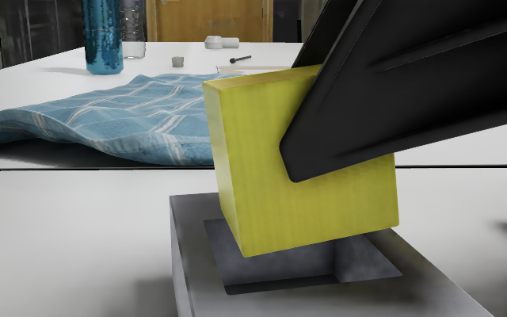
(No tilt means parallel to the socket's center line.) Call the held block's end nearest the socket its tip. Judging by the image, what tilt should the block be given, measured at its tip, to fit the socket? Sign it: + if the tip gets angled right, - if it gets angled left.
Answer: -8°

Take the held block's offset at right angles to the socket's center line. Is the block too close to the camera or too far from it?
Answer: Too far

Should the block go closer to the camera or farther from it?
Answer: Closer

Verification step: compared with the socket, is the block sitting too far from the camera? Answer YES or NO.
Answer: YES

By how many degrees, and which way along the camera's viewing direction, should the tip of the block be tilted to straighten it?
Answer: 3° away from the camera

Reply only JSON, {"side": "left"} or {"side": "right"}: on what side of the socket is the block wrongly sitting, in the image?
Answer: {"side": "right"}

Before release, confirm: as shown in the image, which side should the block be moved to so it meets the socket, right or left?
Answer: Left

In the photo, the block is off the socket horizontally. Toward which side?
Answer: The right side
